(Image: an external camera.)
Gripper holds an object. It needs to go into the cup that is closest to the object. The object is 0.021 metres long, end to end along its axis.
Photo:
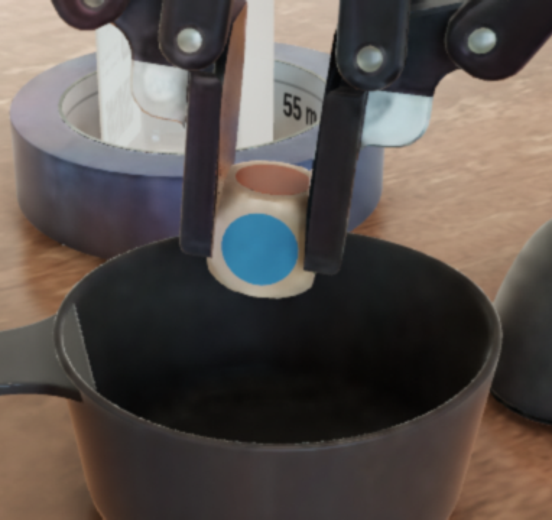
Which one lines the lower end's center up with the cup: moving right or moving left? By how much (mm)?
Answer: 2.6 mm right
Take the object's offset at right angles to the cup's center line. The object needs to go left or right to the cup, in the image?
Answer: Right
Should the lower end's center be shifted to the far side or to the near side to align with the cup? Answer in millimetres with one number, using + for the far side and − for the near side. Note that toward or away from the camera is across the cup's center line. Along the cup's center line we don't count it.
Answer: -13.8
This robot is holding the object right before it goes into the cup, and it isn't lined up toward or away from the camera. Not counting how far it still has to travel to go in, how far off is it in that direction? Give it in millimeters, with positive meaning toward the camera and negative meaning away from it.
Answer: -13.8 mm
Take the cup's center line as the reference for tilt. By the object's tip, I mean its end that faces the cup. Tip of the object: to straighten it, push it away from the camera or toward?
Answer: Away
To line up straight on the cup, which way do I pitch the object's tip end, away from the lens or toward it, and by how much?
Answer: Away from the lens, 2°
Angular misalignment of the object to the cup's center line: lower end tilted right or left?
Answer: Left
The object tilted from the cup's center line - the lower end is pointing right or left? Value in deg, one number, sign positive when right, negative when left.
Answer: -6
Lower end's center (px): (262, 275)
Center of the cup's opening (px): (275, 323)
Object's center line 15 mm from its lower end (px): (270, 208)
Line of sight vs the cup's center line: 59 degrees
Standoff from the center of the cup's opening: 3.0 mm
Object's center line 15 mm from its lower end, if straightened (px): (262, 209)
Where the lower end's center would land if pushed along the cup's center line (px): (262, 288)
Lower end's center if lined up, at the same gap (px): (275, 310)
